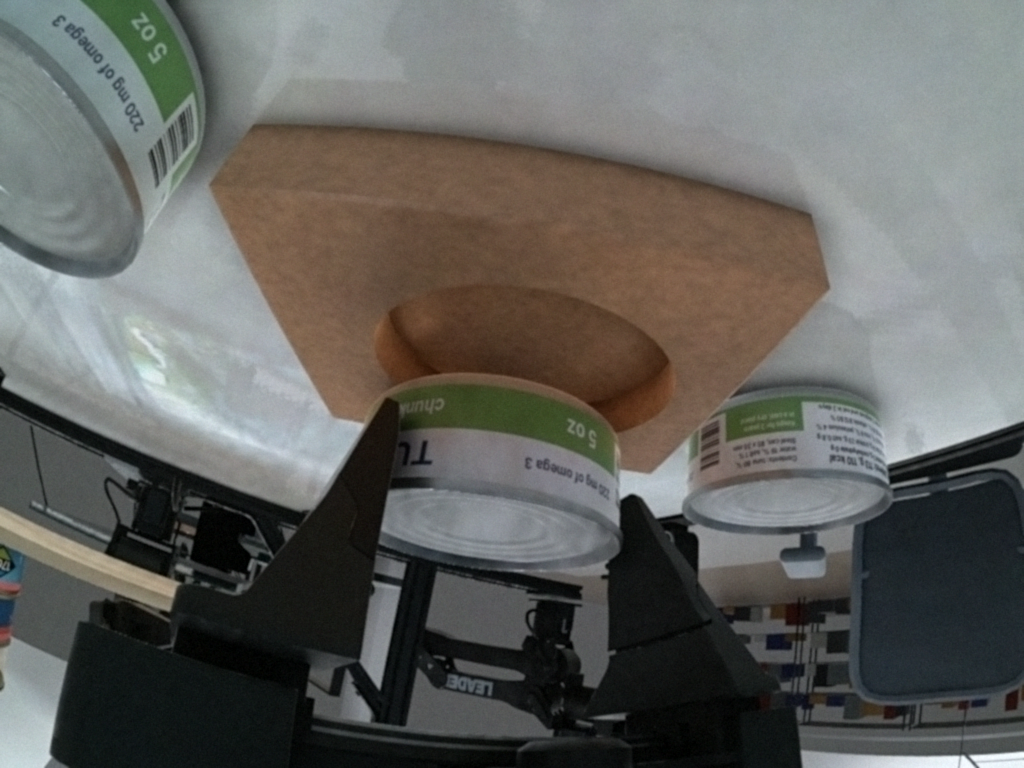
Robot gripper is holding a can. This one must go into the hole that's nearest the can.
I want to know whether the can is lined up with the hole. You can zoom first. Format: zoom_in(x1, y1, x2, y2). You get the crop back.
zoom_in(180, 110, 720, 650)
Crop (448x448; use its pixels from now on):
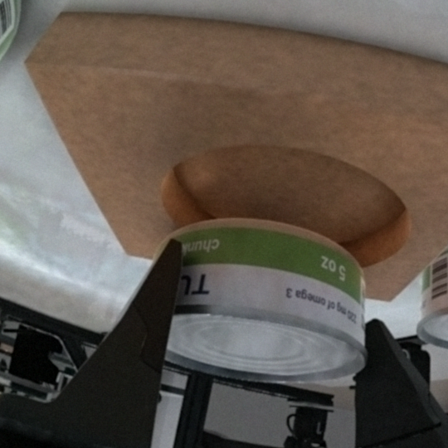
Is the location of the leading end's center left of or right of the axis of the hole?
Left
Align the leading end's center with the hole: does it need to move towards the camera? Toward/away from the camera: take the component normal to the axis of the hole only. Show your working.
Leading end at [259, 272], hole at [283, 224]
Gap along the axis ≈ 6.8 mm
Pushed straight in, it lands at [262, 256]
Its miss has a component of 35.6 px away from the camera
Scale that way ≈ 1.13 px/mm
Offset = 35.6 / 1.13 = 31.5 mm
=> Yes
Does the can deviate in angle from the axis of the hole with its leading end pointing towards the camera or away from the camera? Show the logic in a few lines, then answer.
If it were straight, the can would be seen about 70° from end-on
It's seen about 64° from end-on
Its rear end leans 70 - 64 = 6° towards the camera, so its leading end points away from the camera
=> Away
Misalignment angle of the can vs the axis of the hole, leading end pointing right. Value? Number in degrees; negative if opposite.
-3
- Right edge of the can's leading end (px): [358, 284]
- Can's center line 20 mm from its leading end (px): [253, 319]
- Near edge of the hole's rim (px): [299, 148]
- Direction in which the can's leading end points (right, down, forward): [0.10, -0.84, 0.53]
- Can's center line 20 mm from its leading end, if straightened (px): [250, 320]
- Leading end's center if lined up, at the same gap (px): [280, 242]
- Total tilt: 6°
